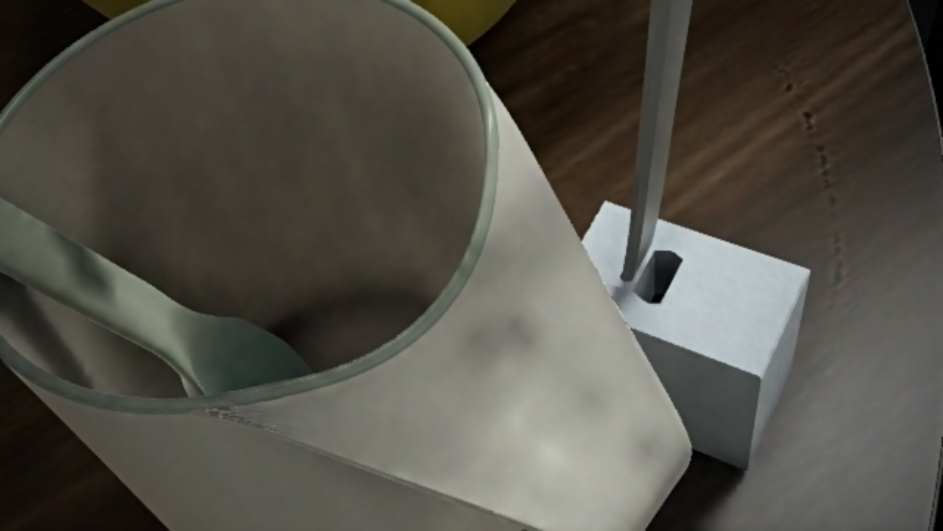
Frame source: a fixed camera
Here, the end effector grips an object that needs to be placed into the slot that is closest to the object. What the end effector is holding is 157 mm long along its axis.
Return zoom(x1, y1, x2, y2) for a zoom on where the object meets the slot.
zoom(550, 150, 740, 340)
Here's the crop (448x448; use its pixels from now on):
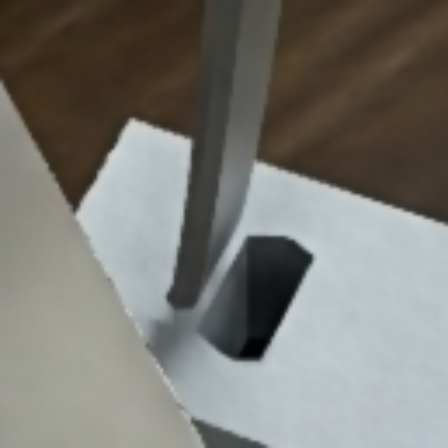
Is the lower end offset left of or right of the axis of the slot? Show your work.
Lower end at (201, 266), slot at (254, 295)
Gap along the axis ≈ 3.5 mm
Pushed straight in, it lands at (202, 290)
Its miss has a component of 52.3 px left
Scale that way ≈ 12.4 px/mm
Offset = 52.3 / 12.4 = 4.2 mm
Answer: left
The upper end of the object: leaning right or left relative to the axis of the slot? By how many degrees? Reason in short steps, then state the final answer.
Lower end at (201, 266)
30 mm back along its center line: (229, 49)
If it were straight, that would be at (194, 27)
The difference has a component of 35.0 px right
At about 14.22 px/mm, that's 35.0 / 14.22 = 2.5 mm
Its upper end leans asin(2.5 / 30) = 5° that way, so its lower end points left
Answer: right, 5 degrees
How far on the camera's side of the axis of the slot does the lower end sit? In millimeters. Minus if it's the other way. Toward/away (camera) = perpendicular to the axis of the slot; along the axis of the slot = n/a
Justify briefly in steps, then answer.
Lower end at (201, 266), slot at (254, 295)
Gap along the axis ≈ 3.5 mm
Pushed straight in, it lands at (202, 290)
Its miss has a component of 6.2 px away from the camera
Scale that way ≈ 10.16 px/mm
Offset = 6.2 / 10.16 = 0.6 mm
Answer: -0.6
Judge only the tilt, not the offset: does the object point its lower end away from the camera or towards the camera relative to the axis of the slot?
away
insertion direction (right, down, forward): [0.14, 0.57, 0.81]
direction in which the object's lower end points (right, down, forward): [0.06, 0.51, 0.86]
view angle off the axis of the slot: 34 degrees
